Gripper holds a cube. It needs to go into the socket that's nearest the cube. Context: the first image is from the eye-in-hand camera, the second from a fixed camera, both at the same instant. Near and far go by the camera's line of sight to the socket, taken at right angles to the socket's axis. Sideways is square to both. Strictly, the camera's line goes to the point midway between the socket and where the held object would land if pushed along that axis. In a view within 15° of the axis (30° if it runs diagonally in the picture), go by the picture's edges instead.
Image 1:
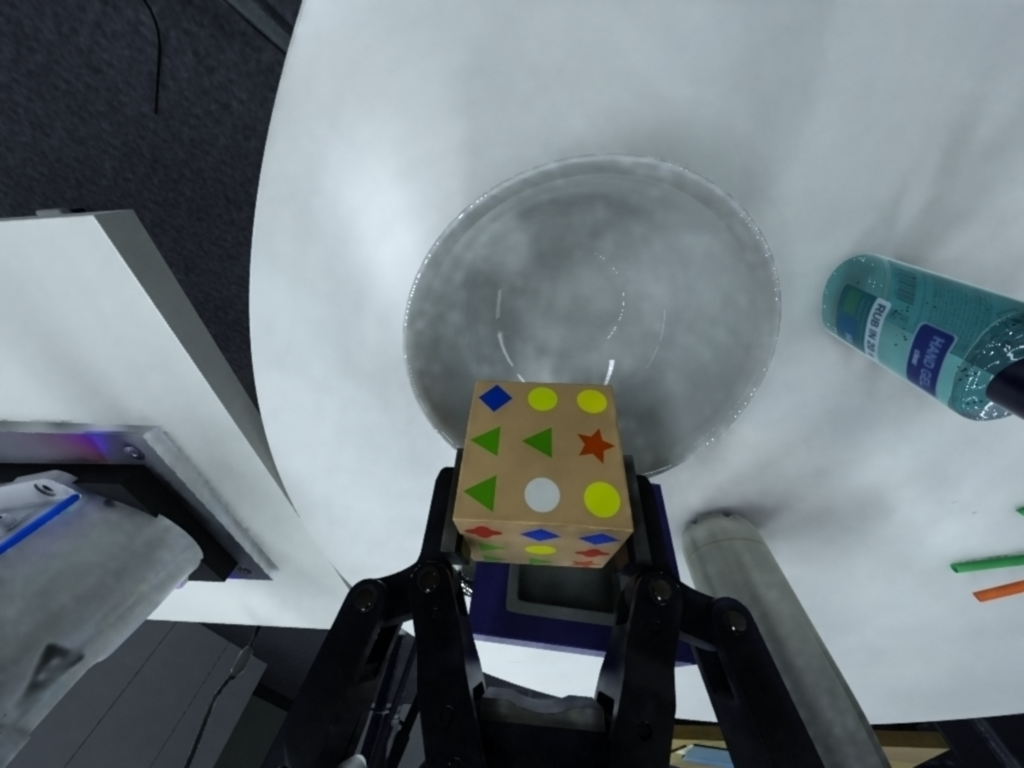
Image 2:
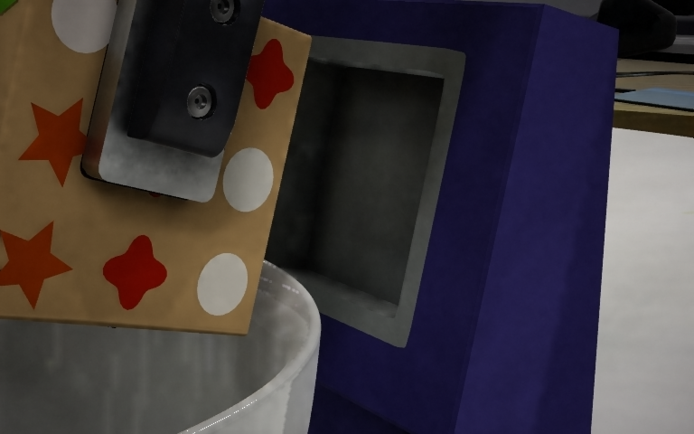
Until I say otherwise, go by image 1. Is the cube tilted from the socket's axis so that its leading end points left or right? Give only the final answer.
Right

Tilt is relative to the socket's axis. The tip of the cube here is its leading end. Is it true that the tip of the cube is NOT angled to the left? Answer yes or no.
yes

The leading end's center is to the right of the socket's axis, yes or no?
No

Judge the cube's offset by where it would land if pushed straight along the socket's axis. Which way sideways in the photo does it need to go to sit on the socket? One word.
right

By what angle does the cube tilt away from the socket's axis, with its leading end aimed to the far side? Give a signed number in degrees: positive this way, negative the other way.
+7

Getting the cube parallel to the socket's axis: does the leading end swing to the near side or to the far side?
Near side

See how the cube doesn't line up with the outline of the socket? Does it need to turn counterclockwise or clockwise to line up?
clockwise

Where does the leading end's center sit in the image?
(538, 500)

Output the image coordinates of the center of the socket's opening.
(569, 550)

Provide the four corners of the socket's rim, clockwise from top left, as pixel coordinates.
(524, 496), (612, 509), (623, 615), (516, 600)

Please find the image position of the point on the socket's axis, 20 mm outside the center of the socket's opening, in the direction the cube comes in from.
(577, 539)

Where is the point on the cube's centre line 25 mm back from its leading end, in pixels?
(539, 478)

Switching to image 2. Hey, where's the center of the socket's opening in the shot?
(344, 178)

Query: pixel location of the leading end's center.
(192, 167)

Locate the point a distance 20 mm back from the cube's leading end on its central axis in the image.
(106, 149)

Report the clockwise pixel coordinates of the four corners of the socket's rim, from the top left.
(301, 55), (446, 73), (396, 321), (261, 264)

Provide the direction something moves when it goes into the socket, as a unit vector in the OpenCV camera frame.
[0.77, 0.09, 0.63]

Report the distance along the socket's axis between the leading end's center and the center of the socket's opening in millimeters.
60 mm

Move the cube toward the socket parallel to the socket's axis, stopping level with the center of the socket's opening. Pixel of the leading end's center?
(418, 200)

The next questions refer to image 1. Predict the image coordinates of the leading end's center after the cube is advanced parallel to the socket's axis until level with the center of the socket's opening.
(522, 543)
